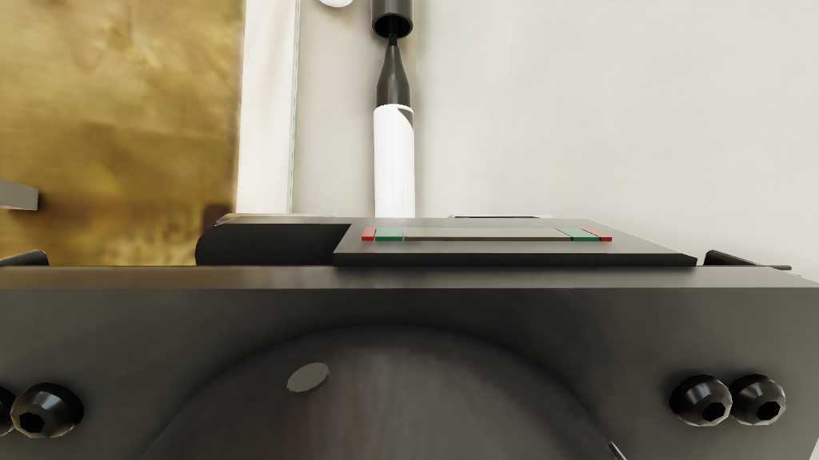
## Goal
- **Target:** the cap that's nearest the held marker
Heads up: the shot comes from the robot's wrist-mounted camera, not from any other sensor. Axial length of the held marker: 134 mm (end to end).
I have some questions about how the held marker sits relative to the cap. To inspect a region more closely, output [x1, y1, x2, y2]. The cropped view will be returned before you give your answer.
[320, 0, 450, 130]
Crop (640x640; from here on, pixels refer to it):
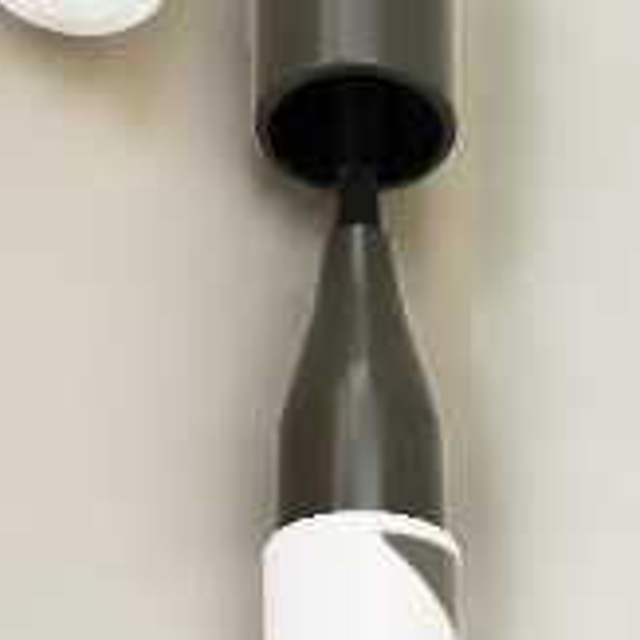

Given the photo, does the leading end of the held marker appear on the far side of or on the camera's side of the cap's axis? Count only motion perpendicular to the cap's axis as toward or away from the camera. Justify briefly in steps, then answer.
Leading end at [356, 163], cap at [356, 134]
Gap along the axis ≈ 0.8 mm
Pushed straight in, it lands at [356, 154]
Its miss has a component of 20.4 px away from the camera
Scale that way ≈ 7.22 px/mm
Offset = 20.4 / 7.22 = 2.8 mm
=> far side
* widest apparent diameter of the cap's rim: 175 px
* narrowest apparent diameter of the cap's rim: 112 px
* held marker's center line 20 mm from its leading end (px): [359, 387]
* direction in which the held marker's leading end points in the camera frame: [-0.01, -1.00, 0.01]
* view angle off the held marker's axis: 57 deg
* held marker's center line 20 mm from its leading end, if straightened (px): [359, 389]
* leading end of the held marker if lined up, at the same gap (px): [356, 142]
